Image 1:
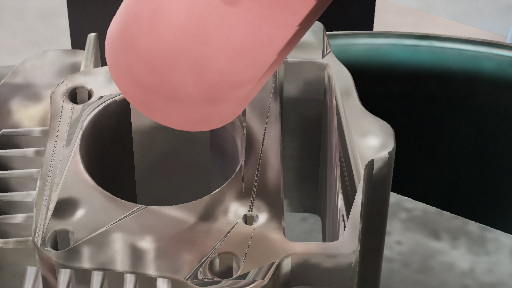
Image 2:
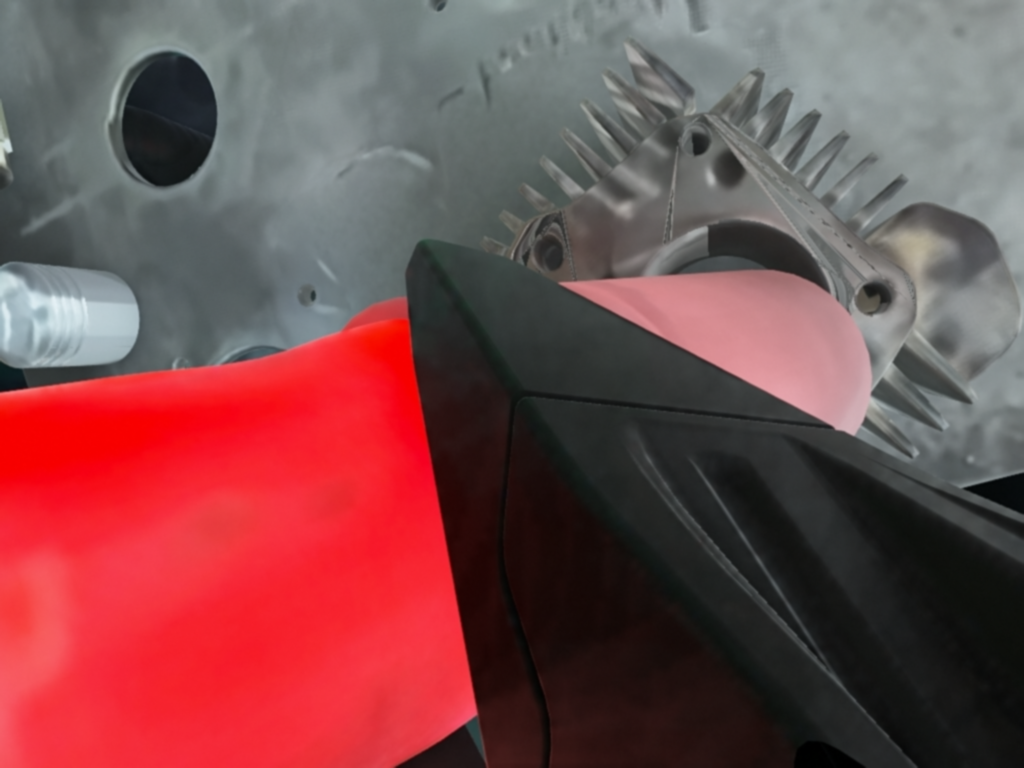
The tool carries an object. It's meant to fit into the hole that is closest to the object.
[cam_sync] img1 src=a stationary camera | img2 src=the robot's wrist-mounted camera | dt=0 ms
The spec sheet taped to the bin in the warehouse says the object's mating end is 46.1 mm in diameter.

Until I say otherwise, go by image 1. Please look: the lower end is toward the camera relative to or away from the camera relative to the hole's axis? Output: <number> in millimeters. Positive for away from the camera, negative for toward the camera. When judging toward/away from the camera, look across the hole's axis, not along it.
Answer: 13.2
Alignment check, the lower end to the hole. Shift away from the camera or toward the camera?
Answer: toward
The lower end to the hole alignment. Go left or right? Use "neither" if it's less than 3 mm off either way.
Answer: left
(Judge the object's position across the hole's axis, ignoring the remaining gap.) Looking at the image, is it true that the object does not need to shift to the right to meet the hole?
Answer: Yes
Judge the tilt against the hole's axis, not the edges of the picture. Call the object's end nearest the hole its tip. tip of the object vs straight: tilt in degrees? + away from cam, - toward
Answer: +15.9°
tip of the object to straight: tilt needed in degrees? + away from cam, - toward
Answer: -15.9°
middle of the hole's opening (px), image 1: (162, 144)
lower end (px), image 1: (181, 61)
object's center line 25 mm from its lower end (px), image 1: (211, 16)
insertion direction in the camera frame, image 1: [-0.01, 0.70, 0.72]
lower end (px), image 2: (755, 375)
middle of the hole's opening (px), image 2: (726, 317)
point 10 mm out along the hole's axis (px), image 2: (727, 316)
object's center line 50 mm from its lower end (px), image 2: (635, 421)
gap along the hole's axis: 21.0 mm
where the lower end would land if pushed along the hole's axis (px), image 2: (750, 371)
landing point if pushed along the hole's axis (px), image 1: (182, 112)
